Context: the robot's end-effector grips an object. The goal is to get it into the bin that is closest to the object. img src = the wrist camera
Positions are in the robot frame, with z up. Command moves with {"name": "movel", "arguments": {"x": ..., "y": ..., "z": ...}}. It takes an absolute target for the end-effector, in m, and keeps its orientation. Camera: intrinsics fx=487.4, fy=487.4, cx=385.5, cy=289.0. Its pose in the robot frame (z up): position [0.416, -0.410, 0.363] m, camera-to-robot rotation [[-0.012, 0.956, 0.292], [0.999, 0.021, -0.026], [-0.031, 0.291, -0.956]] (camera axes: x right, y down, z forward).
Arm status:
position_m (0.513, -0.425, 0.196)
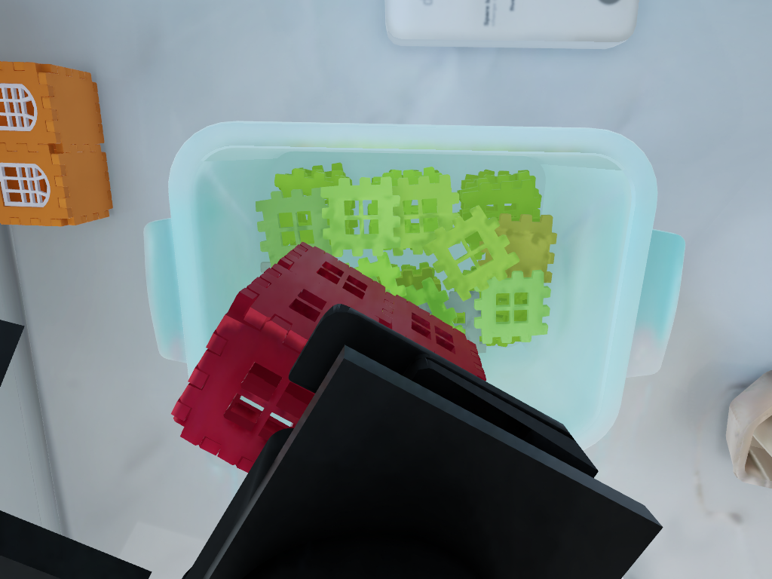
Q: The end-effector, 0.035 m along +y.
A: {"name": "movel", "arguments": {"x": 0.513, "y": -0.390, "z": 0.196}}
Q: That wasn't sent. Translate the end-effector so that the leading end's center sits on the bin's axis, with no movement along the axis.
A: {"name": "movel", "arguments": {"x": 0.500, "y": -0.404, "z": 0.196}}
